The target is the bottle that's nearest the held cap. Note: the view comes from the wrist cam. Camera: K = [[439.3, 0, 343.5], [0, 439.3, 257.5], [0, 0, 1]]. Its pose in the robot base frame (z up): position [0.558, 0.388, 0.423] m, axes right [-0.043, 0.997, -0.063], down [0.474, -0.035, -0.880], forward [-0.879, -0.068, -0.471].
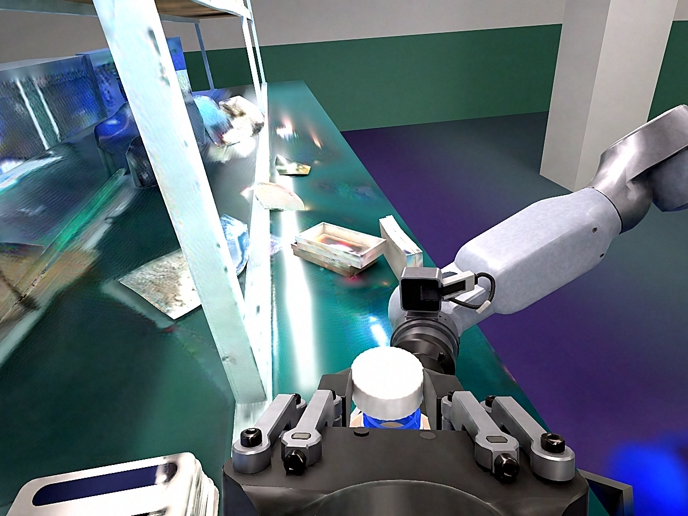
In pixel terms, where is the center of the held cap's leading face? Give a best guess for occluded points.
[386, 391]
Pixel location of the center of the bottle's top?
[391, 408]
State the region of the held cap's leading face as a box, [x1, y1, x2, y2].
[351, 366, 423, 420]
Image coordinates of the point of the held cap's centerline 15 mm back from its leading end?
[387, 369]
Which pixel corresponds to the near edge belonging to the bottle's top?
[392, 431]
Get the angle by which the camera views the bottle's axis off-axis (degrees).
42.8°
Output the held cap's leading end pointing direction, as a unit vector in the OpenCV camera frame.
[0.04, 0.87, 0.48]
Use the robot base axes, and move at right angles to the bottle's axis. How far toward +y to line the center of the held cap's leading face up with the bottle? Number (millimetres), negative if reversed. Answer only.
2.6
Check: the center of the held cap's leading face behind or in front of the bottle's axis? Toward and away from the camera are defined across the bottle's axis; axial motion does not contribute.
in front
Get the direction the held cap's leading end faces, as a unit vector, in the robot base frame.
[-0.01, -0.03, -1.00]
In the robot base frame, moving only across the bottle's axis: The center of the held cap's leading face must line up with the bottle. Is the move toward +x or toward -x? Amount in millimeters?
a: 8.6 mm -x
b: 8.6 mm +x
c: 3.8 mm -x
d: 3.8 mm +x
a
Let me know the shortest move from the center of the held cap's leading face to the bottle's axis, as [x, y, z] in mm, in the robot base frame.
[-8.6, 2.6, 0.0]
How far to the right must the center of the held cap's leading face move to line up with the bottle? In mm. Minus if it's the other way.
2.3
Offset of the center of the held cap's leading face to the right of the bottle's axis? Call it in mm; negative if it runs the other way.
-2.3
